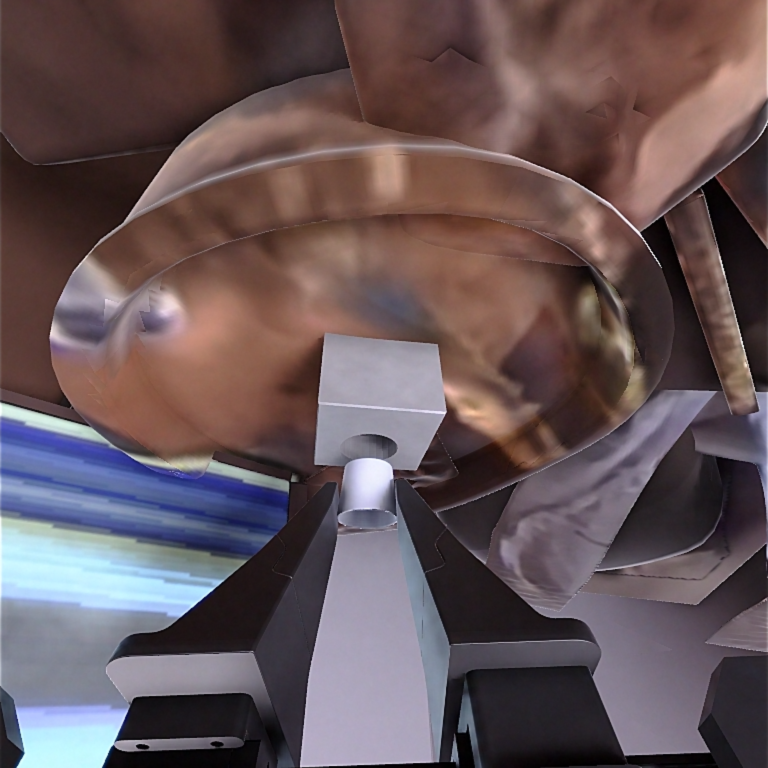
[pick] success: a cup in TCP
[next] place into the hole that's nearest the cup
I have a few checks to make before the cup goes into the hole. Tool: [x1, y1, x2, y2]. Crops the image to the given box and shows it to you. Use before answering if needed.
[320, 410, 470, 560]
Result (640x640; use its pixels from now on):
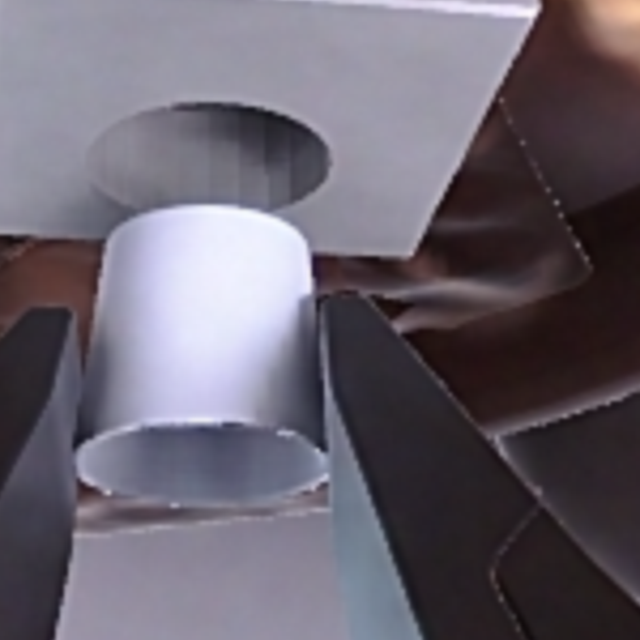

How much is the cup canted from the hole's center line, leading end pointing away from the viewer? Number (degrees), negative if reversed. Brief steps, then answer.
If it were straight, the cup would be seen about 64° from end-on
It's seen about 65° from end-on
Its rear end leans 65 - 64 = 1° away from the viewer, so its leading end points toward the viewer
=> -1

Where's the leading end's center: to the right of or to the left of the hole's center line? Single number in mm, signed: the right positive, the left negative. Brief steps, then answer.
Leading end at (207, 247), hole at (208, 164)
Gap along the axis ≈ 6.1 mm
Pushed straight in, it lands at (207, 186)
Its miss has a component of 1.1 px to the left
Scale that way ≈ 11.11 px/mm
Offset = 1.1 / 11.11 = 0.1 mm
=> -0.1

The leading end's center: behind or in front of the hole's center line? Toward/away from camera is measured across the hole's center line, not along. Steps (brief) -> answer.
Leading end at (207, 247), hole at (208, 164)
Gap along the axis ≈ 6.1 mm
Pushed straight in, it lands at (207, 186)
Its miss has a component of 21.9 px away from the viewer
Scale that way ≈ 5.28 px/mm
Offset = 21.9 / 5.28 = 4.1 mm
=> Behind

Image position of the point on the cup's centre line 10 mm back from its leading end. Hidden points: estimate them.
(204, 356)

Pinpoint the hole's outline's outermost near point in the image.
(209, 102)

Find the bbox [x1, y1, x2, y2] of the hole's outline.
[85, 102, 331, 220]

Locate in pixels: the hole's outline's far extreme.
(208, 220)

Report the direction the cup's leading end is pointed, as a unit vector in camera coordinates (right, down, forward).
[0.00, -0.81, 0.59]

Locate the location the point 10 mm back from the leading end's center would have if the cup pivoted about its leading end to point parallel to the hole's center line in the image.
(206, 355)
